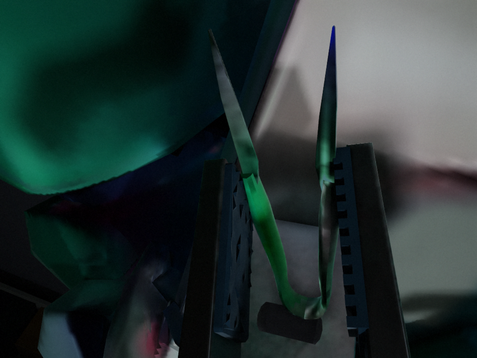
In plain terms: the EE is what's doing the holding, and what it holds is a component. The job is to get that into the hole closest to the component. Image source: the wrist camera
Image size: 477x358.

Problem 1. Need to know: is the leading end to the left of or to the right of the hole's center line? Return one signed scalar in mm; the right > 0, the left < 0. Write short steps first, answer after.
Leading end at (306, 309), hole at (289, 321)
Gap along the axis ≈ 1.9 mm
Pushed straight in, it lands at (306, 311)
Its miss has a component of 15.8 px to the right
Scale that way ≈ 2.53 px/mm
Offset = 15.8 / 2.53 = 6.2 mm
So: 6.2

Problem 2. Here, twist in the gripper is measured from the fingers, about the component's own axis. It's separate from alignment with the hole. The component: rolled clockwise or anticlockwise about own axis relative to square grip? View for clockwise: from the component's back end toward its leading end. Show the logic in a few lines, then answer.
Across its leading end, its midline runs from (296, 307) to (317, 311)
Square in the fingers, that would run from (296, 309) to (317, 310)
So it's rolled about 9° clockwise
So: clockwise

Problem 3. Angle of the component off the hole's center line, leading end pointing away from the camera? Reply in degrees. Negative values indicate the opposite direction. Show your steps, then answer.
Leading end at (306, 309)
50 mm back along its center line: (296, 233)
If it were straight, that would be at (319, 230)
The difference has a component of 4.8 px nearer to the camera
At about 2.5 px/mm, that's 4.8 / 2.5 = 1.9 mm
Its back end leans asin(1.9 / 50) = 2° that way, so its leading end points further from the camera
So: 2

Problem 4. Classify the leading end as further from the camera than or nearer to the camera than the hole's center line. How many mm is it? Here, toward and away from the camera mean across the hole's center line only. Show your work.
Leading end at (306, 309), hole at (289, 321)
Gap along the axis ≈ 1.9 mm
Pushed straight in, it lands at (306, 311)
Its miss has a component of 13.2 px further from the camera
Scale that way ≈ 2.34 px/mm
Offset = 13.2 / 2.34 = 5.6 mm
So: further, 5.6 mm

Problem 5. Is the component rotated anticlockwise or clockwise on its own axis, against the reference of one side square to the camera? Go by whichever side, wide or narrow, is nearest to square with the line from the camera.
clockwise

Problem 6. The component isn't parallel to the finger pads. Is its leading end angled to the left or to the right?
left
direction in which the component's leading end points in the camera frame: [0.19, 0.72, 0.67]
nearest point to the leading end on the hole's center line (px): (289, 319)
